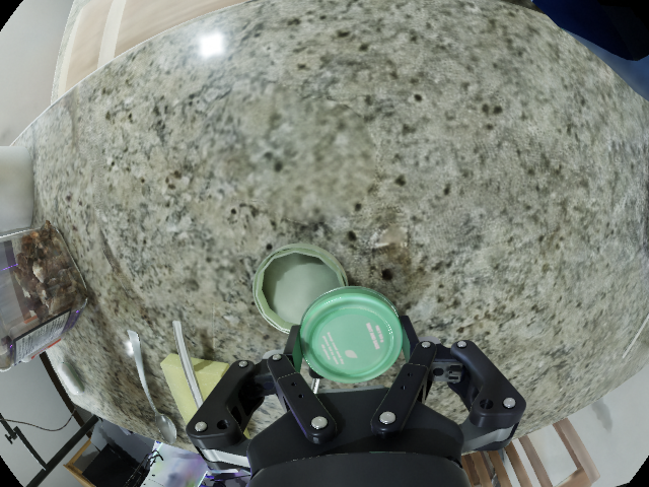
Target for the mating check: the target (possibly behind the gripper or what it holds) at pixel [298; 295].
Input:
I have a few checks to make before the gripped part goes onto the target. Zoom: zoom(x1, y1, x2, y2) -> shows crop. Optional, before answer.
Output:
zoom(210, 140, 490, 420)
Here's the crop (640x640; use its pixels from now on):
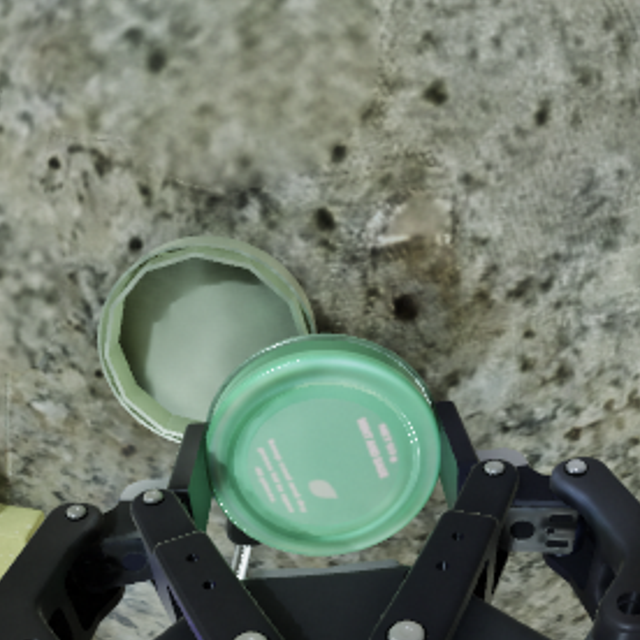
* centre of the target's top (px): (203, 354)
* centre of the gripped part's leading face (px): (322, 442)
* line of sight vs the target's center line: 25 degrees
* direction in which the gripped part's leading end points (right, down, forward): [0.07, -0.18, 0.98]
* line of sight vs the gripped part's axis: 30 degrees
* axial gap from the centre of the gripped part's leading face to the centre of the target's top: 0.31 cm
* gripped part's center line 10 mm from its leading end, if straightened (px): (322, 460)
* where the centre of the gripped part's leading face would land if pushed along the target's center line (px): (322, 437)
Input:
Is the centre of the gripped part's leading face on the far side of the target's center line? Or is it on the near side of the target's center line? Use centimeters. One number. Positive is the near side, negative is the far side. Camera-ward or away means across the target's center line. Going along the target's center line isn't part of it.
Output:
-2.18
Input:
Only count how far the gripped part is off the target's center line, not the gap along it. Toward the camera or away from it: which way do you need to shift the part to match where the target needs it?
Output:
Toward
